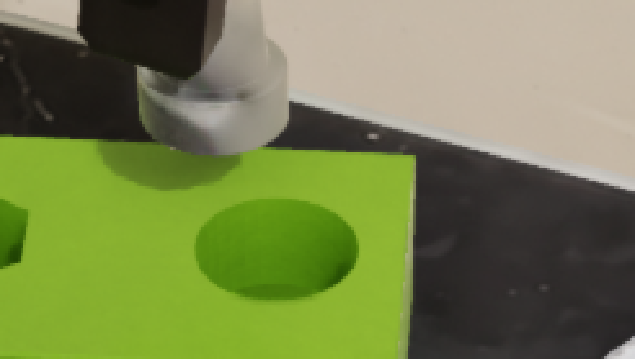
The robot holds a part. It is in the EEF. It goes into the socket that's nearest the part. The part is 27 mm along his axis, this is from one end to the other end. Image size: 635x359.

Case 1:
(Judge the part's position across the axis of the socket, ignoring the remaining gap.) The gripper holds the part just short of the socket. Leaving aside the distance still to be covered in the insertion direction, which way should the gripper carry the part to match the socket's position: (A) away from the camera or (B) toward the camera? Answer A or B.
B

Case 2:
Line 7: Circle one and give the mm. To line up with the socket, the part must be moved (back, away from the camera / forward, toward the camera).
Forward, toward the camera, 3.9 mm

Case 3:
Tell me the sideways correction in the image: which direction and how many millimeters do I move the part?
Right, 8.4 mm

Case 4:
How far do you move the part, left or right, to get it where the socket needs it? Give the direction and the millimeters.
8.4 mm right

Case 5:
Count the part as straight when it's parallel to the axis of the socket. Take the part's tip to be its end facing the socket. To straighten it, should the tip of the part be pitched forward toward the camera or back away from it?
The tip should be pitched back away from the camera.
